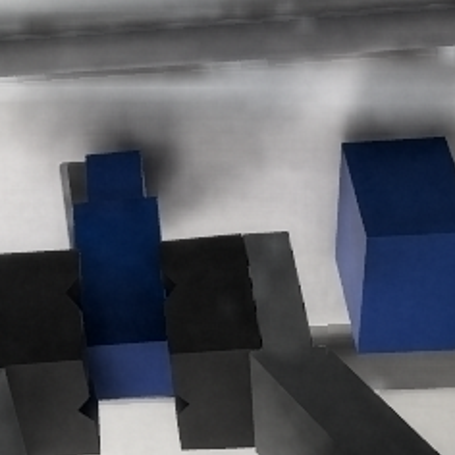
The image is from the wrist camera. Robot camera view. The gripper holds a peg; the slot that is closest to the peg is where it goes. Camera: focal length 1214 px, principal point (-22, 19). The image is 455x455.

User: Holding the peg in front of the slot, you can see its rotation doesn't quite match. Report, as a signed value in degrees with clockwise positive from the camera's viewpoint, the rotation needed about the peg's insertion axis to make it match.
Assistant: +2 degrees
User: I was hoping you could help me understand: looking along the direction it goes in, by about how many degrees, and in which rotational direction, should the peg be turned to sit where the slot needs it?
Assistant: 2° clockwise
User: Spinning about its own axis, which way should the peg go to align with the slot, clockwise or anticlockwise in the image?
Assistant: It should go clockwise.
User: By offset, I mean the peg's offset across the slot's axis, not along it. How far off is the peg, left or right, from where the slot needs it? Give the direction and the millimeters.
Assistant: 3 mm right
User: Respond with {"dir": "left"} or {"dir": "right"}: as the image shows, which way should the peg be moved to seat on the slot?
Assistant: {"dir": "left"}
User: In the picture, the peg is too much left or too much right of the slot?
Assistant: Too much right
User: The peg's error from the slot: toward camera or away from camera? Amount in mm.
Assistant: Toward camera, 5 mm.
